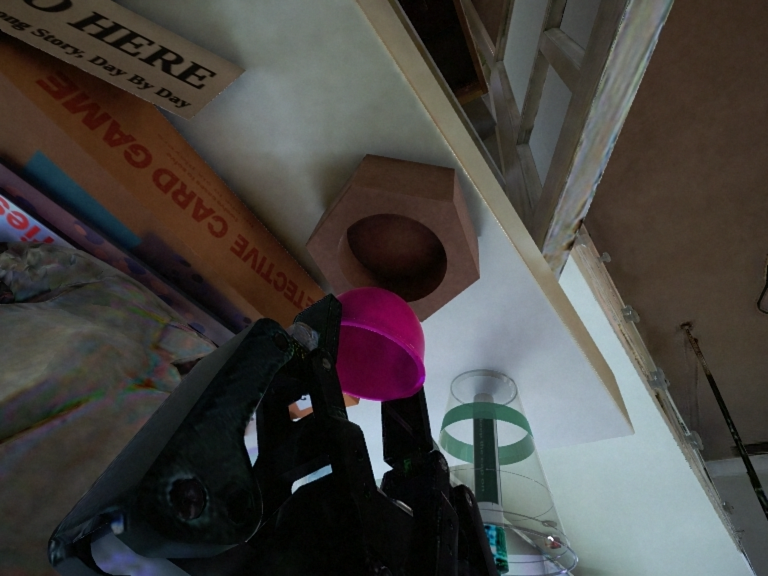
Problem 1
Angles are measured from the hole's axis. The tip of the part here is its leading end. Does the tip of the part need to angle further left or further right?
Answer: Further left
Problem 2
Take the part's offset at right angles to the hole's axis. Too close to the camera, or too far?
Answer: Too far.
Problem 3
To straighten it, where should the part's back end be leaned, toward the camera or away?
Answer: It should be leaned toward the camera.
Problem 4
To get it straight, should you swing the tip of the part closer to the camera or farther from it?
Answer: farther
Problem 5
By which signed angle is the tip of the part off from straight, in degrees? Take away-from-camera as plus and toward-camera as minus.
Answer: -4°
